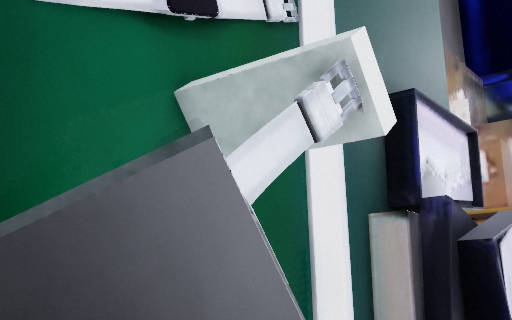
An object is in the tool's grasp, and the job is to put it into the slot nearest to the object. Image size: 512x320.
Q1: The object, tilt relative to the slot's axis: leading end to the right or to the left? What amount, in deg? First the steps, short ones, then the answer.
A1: Leading end at (353, 79)
50 mm back along its center line: (284, 138)
If it were straight, that would be at (303, 126)
The difference has a component of 19.8 px to the left
At about 2.56 px/mm, that's 19.8 / 2.56 = 7.7 mm
Its tail end leans asin(7.7 / 50) = 9° that way, so its leading end points to the right
Final answer: right, 9 deg
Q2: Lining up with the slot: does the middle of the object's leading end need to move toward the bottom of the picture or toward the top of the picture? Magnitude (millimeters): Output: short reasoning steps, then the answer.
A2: Leading end at (353, 79), slot at (353, 88)
Gap along the axis ≈ 4.6 mm
Pushed straight in, it lands at (357, 76)
Its miss has a component of 12.8 px toward the top of the picture
Scale that way ≈ 2.17 px/mm
Offset = 12.8 / 2.17 = 5.9 mm
Final answer: down, 5.9 mm
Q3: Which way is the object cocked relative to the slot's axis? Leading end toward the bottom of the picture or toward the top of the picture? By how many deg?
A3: up, 9 deg
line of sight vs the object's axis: 41 deg
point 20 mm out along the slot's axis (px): (335, 105)
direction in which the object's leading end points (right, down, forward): [0.61, -0.52, 0.60]
